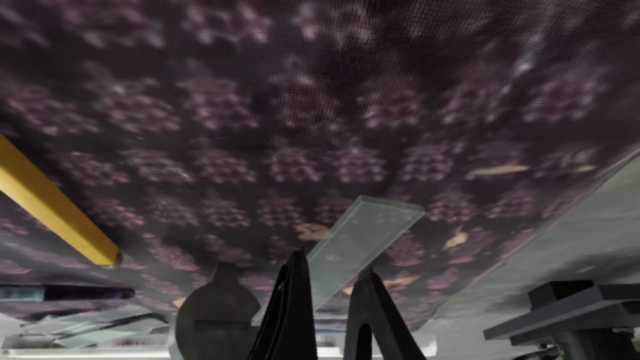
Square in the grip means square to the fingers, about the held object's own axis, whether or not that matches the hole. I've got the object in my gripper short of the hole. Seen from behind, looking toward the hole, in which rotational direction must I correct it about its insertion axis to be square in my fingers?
Clockwise
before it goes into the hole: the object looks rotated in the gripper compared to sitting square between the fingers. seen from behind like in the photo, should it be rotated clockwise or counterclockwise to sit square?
clockwise
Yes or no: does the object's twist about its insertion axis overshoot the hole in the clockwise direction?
No
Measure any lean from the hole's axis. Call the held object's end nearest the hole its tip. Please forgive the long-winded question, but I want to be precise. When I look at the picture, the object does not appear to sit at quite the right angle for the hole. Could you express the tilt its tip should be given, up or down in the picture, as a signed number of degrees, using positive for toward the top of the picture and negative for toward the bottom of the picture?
+11°
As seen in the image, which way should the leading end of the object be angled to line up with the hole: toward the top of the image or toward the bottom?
top
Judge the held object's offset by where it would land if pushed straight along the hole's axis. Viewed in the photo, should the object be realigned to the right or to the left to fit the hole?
Left
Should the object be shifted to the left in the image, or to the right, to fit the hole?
It should be shifted to the left.
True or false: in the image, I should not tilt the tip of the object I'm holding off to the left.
True
